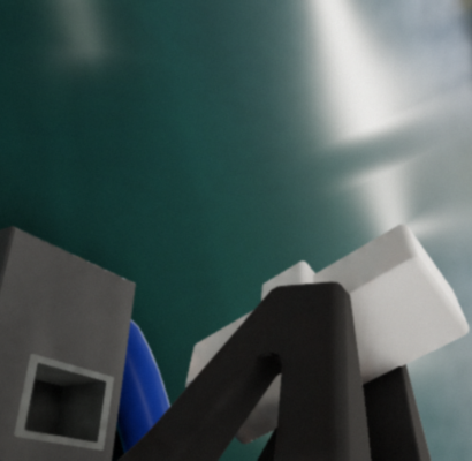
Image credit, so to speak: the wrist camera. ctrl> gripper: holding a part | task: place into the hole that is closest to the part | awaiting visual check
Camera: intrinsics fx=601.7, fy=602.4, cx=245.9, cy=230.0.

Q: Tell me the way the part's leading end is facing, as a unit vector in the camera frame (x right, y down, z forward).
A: [-0.80, 0.51, 0.32]
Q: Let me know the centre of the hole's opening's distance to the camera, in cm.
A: 14.0 cm
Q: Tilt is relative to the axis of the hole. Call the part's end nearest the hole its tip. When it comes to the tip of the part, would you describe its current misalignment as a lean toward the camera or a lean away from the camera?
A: Toward
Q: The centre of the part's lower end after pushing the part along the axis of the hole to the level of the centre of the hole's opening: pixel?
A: x=94, y=405
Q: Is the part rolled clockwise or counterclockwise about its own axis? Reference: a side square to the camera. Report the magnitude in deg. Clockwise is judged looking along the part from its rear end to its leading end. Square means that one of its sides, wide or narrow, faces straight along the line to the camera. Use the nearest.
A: counterclockwise, 33.5°
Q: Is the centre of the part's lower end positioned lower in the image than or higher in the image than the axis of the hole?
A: lower
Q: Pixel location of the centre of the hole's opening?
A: x=68, y=403
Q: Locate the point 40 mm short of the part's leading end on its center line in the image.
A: x=396, y=297
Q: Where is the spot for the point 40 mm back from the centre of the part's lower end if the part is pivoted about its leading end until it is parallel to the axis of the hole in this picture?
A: x=416, y=379
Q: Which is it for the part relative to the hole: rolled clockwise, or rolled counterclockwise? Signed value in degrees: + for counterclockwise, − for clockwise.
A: -30.8
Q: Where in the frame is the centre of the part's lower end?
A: x=216, y=395
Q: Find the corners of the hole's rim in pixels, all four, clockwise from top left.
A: x=37, y=362, x=106, y=381, x=97, y=442, x=24, y=429
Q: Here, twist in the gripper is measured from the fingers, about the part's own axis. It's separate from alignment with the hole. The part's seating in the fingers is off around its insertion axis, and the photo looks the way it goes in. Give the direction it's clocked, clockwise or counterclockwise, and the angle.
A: clockwise, 16.2°
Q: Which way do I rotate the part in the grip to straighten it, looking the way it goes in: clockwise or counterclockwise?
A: counterclockwise
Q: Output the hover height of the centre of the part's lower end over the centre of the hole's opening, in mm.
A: 34.1 mm
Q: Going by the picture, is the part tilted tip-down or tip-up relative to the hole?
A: tip-down
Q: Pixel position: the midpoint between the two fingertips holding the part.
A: x=339, y=315
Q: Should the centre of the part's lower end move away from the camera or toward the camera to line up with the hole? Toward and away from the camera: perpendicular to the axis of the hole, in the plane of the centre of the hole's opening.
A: toward
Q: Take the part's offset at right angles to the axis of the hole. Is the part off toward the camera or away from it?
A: away
